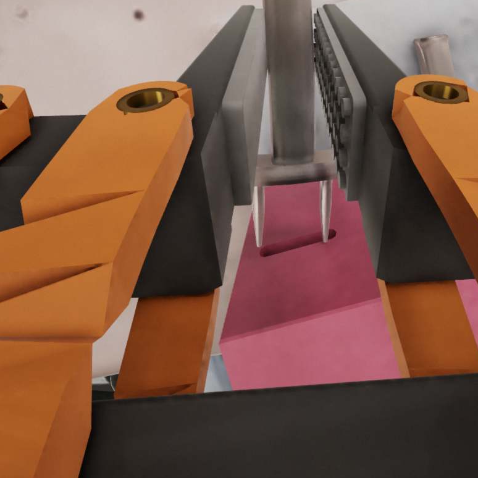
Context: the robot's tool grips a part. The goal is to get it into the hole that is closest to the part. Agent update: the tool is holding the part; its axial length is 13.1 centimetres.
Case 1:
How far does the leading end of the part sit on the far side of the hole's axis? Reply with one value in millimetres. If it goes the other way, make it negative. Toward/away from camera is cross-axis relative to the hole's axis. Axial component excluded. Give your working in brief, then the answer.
Leading end at (292, 243), hole at (297, 242)
Gap along the axis ≈ 3.0 mm
Pushed straight in, it lands at (294, 251)
Its miss has a component of 6.8 px to the near side
Scale that way ≈ 1.48 px/mm
Offset = 6.8 / 1.48 = 4.6 mm
Final answer: -4.6
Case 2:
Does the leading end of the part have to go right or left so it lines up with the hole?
right
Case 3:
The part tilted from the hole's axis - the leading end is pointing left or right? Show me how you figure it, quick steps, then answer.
Leading end at (292, 243)
50 mm back along its center line: (288, 113)
If it were straight, that would be at (257, 114)
The difference has a component of 29.3 px right
At about 2.9 px/mm, that's 29.3 / 2.9 = 10.1 mm
Its tail end leans asin(10.1 / 50) = 12° that way, so its leading end points left
Final answer: left
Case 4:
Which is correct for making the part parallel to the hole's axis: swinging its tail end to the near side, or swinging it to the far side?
far side
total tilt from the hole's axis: 14 degrees
